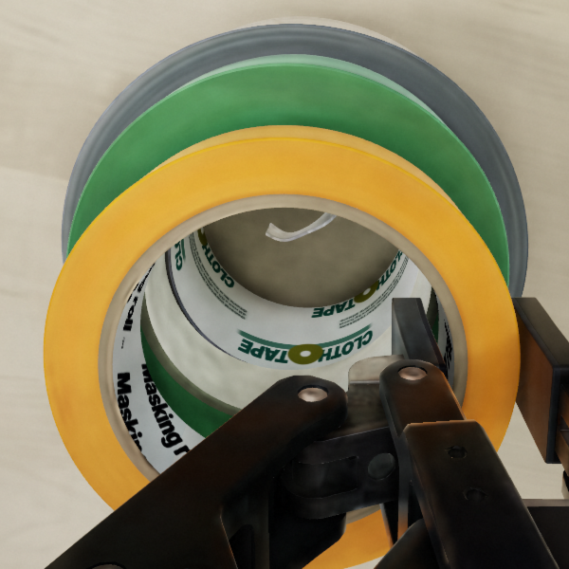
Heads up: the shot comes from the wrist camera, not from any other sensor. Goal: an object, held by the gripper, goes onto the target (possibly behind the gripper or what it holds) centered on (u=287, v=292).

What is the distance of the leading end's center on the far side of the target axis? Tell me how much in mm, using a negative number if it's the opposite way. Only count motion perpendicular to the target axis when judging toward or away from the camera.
8.0

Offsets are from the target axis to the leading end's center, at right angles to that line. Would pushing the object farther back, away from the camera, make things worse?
Yes

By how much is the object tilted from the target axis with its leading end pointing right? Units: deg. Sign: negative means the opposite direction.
0

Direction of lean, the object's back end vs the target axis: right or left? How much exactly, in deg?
0 degrees

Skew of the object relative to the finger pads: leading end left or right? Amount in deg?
0 degrees

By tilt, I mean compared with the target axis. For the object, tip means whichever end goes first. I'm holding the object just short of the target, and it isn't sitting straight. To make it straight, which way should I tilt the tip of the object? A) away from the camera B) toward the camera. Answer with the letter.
B

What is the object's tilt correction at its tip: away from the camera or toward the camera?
The tip needs 4° toward the camera.

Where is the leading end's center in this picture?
[289, 331]

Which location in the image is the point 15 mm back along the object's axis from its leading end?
[285, 358]

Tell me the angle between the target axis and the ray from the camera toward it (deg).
25

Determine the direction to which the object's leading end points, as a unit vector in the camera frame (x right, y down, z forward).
[-0.01, -0.23, 0.97]

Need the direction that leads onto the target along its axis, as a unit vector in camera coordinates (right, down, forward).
[0.00, -0.30, 0.95]

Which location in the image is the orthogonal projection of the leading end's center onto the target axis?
[285, 302]

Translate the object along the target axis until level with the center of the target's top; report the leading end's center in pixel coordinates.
[291, 321]
